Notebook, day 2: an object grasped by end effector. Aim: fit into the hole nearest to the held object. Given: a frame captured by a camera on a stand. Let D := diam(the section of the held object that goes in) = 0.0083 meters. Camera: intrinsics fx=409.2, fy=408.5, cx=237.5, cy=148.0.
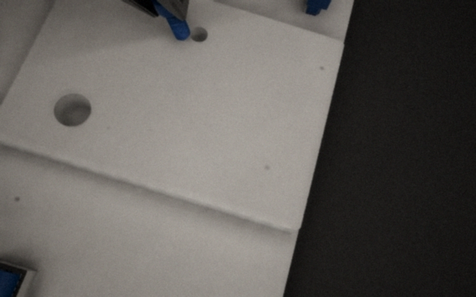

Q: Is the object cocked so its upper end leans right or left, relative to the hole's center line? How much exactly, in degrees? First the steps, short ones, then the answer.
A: Lower end at [182, 33]
10 mm back along its center line: [176, 21]
If it were straight, that would be at [181, 22]
The difference has a component of 5.3 px left
At about 2.09 px/mm, that's 5.3 / 2.09 = 2.5 mm
Its upper end leans asin(2.5 / 10) = 14° that way, so its lower end points right
=> 14° left
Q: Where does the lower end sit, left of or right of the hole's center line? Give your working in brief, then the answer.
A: Lower end at [182, 33], hole at [198, 34]
Gap along the axis ≈ 3.5 mm
Pushed straight in, it lands at [182, 37]
Its miss has a component of 16.1 px left
Scale that way ≈ 1.95 px/mm
Offset = 16.1 / 1.95 = 8.3 mm
=> left
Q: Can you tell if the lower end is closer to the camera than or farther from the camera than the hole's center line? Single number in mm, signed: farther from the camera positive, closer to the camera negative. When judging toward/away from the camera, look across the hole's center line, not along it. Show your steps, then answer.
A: Lower end at [182, 33], hole at [198, 34]
Gap along the axis ≈ 3.5 mm
Pushed straight in, it lands at [182, 37]
Its miss has a component of 3.5 px closer to the camera
Scale that way ≈ 1.69 px/mm
Offset = 3.5 / 1.69 = 2.1 mm
=> -2.1
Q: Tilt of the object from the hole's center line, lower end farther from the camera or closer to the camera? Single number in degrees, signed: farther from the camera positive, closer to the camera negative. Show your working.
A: Lower end at [182, 33]
10 mm back along its center line: [176, 21]
If it were straight, that would be at [181, 22]
The difference has a component of 1.4 px farther from the camera
At about 1.78 px/mm, that's 1.4 / 1.78 = 0.8 mm
Its upper end leans asin(0.8 / 10) = 5° that way, so its lower end points closer to the camera
=> -5
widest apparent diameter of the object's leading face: 16 px
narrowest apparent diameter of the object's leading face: 13 px
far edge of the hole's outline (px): [198, 26]
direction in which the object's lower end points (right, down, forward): [0.16, 0.36, 0.92]
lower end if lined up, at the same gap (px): [198, 30]
